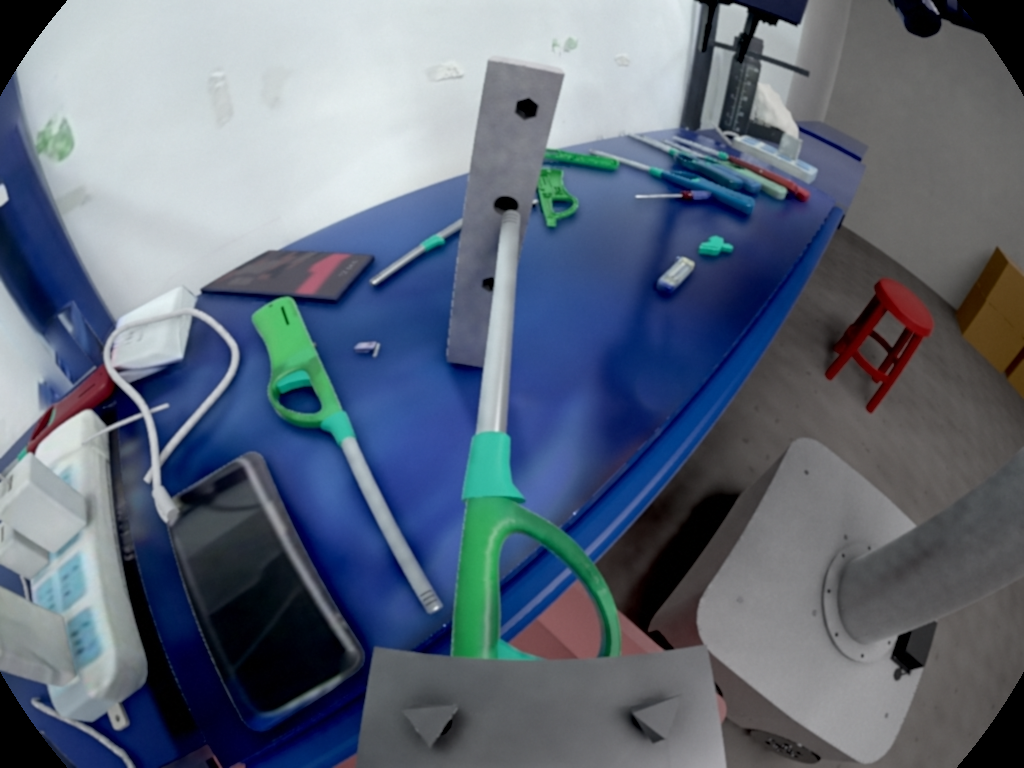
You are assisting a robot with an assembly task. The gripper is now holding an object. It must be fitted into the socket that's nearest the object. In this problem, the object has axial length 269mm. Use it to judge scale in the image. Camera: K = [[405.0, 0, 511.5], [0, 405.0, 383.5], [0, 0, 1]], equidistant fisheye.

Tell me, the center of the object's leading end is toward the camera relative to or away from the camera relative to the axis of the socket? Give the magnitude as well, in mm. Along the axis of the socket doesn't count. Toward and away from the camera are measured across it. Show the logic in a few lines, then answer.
Leading end at (511, 214), socket at (506, 205)
Gap along the axis ≈ 6.1 mm
Pushed straight in, it lands at (512, 209)
Its miss has a component of 3.1 px away from the camera
Scale that way ≈ 1.87 px/mm
Offset = 3.1 / 1.87 = 1.7 mm
Answer: Away, 1.7 mm
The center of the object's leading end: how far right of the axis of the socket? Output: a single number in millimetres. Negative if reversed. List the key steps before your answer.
Leading end at (511, 214), socket at (506, 205)
Gap along the axis ≈ 6.1 mm
Pushed straight in, it lands at (512, 209)
Its miss has a component of 6.7 px right
Scale that way ≈ 2.14 px/mm
Offset = 6.7 / 2.14 = 3.1 mm
Answer: 3.1
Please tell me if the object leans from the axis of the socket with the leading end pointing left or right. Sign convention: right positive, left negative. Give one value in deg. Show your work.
Leading end at (511, 214)
50 mm back along its center line: (508, 292)
If it were straight, that would be at (505, 275)
The difference has a component of 4.9 px right
At about 2.73 px/mm, that's 4.9 / 2.73 = 1.8 mm
Its tail end leans asin(1.8 / 50) = 2° that way, so its leading end points left
Answer: -2
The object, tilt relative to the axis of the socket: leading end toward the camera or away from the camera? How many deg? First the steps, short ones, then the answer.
If it were straight, the object would be seen about 26° from end-on
It's seen about 36° from end-on
Its tail end leans 36 - 26 = 10° away from the camera, so its leading end points toward the camera
Answer: Toward, 10 degrees
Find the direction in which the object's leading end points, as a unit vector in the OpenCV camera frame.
[0.03, -0.86, 0.51]
